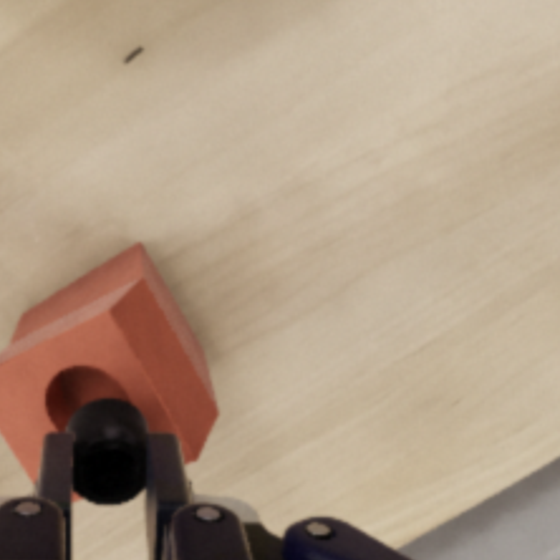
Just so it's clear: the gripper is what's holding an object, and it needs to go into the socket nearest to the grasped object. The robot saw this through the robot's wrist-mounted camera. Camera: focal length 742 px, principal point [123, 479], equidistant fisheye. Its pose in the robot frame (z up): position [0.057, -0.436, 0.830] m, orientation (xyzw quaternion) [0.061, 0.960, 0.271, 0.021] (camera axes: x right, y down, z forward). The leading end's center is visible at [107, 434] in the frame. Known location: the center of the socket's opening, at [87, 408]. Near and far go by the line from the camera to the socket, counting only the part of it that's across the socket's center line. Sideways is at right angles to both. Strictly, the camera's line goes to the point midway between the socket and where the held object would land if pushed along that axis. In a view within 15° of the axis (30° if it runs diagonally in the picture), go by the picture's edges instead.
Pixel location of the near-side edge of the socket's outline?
[111, 375]
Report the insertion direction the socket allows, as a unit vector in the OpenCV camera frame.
[0.33, -0.53, 0.78]
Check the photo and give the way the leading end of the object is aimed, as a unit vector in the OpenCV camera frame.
[-0.06, -0.57, 0.82]
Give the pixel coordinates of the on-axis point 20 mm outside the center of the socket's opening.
[56, 447]
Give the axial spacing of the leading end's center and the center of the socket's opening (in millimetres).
5.0
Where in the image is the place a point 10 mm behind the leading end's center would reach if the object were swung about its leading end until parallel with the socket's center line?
[92, 454]
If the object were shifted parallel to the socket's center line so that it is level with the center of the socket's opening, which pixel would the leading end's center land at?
[113, 424]
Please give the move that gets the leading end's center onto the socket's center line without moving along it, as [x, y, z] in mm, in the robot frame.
[6.0, -4.4, -2.0]
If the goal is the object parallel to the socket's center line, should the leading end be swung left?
no
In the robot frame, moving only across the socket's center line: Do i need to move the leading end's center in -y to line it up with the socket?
yes
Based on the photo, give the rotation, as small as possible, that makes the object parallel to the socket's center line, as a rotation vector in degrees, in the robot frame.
[4, 22, -1]
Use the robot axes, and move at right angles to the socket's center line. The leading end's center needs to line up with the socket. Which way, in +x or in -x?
+x
